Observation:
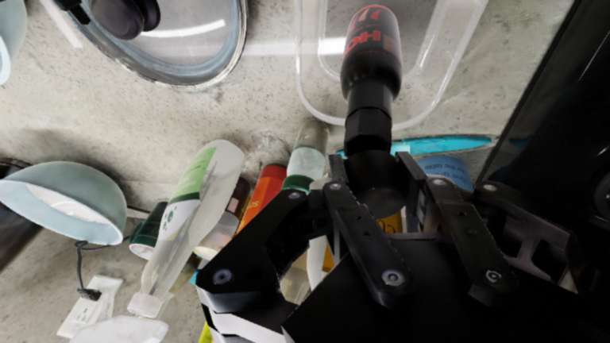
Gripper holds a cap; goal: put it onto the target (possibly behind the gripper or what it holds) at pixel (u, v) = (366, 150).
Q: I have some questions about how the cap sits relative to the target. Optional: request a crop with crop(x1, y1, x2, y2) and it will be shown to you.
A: crop(300, 90, 420, 210)
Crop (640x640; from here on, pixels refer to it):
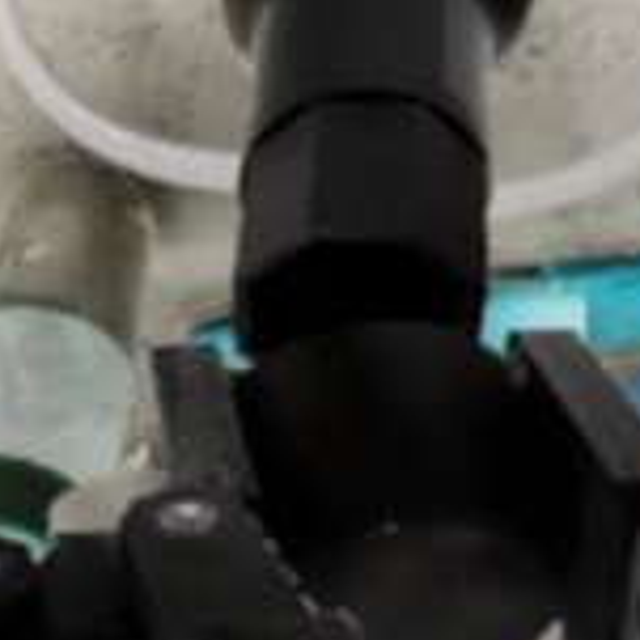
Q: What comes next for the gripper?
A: Tilt the cap's back end 11° left, pivoting on its leading end. Shift the cap 6.7 mm to the near side. Then slide it straight on.
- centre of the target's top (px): x=355, y=322
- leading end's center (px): x=357, y=426
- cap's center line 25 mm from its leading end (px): x=397, y=617
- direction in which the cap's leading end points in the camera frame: [-0.02, -0.77, 0.64]
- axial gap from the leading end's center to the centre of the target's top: 9.5 mm
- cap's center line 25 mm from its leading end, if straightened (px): x=347, y=613
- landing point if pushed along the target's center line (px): x=361, y=364
